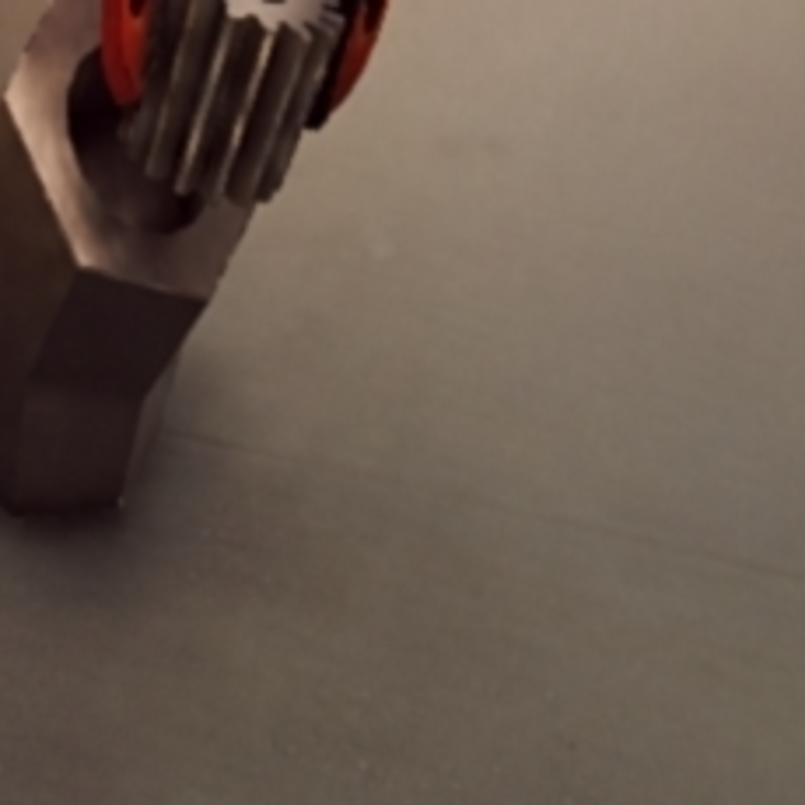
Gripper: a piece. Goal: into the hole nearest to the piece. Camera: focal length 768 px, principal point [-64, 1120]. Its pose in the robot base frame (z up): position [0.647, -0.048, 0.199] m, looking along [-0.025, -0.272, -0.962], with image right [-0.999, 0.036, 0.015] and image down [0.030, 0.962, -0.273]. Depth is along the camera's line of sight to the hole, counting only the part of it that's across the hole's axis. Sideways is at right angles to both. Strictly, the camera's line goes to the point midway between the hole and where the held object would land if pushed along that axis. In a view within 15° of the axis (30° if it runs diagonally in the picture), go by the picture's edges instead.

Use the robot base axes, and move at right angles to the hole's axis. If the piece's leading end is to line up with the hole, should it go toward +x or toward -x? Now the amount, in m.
+x, 0.0083 m
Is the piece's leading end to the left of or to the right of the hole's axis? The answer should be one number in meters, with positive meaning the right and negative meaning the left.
0.0144
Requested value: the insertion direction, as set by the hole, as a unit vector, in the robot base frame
[0.26, -0.35, -0.90]
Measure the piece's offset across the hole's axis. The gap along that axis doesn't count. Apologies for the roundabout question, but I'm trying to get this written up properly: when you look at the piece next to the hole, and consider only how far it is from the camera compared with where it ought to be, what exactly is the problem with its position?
It's too close to the camera
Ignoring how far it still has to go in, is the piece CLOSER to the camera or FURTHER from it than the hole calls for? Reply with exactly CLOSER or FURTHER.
CLOSER
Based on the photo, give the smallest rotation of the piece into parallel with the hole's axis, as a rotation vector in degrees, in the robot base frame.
[-23, -8, -4]
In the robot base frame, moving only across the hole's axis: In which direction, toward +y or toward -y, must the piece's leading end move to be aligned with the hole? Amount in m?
-y, 0.0126 m
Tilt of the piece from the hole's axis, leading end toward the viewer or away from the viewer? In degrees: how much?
toward, 19°
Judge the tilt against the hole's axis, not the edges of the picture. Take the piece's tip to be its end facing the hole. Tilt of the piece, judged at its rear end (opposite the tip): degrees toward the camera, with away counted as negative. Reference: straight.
-19°
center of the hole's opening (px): [143, 139]
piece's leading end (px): [199, 159]
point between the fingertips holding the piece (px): [217, 118]
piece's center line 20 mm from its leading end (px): [241, 25]
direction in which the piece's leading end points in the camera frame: [-0.15, 0.33, 0.93]
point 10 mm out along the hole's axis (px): [165, 92]
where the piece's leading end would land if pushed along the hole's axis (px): [172, 209]
